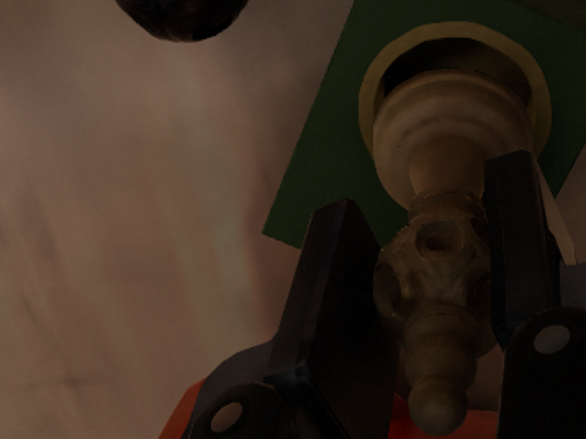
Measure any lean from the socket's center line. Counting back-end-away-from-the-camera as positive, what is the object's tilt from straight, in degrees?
9.3 degrees
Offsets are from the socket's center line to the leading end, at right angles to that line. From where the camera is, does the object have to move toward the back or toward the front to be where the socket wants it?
front
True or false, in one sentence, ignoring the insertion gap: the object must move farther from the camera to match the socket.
False, it must not move farther from the camera.
